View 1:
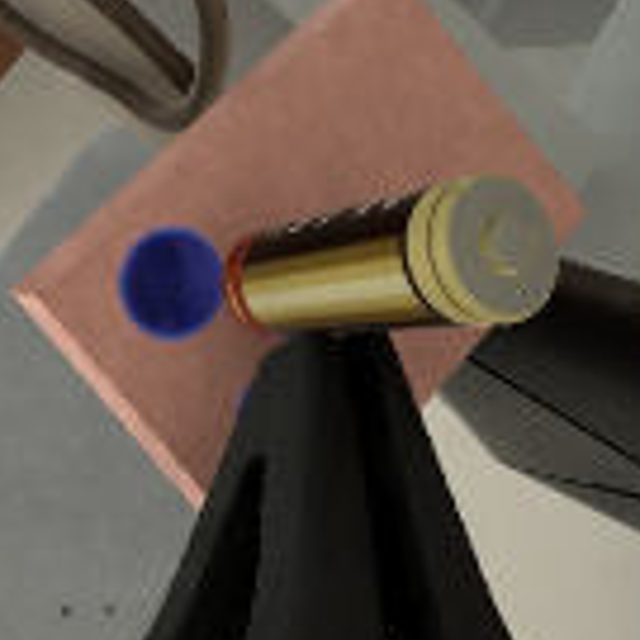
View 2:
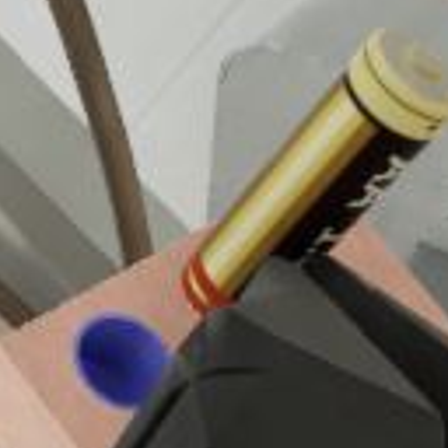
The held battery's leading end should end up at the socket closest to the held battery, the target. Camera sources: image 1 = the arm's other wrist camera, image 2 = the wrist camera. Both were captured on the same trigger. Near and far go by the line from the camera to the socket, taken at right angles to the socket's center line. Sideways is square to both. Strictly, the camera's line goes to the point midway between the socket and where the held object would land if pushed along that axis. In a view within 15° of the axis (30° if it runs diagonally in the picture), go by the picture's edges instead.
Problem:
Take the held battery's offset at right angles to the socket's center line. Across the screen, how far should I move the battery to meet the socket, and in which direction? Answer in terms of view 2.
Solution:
4.1 mm to the left
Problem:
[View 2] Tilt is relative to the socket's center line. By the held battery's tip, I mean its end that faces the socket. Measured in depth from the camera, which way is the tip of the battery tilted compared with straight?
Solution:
Toward the camera
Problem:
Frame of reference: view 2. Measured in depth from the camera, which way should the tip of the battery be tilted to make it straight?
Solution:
Away from the camera
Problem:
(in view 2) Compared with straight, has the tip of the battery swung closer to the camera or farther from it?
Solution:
closer
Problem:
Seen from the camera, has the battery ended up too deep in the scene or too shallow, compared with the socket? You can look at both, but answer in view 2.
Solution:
Too deep
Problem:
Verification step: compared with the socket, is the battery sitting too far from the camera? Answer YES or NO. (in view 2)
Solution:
YES
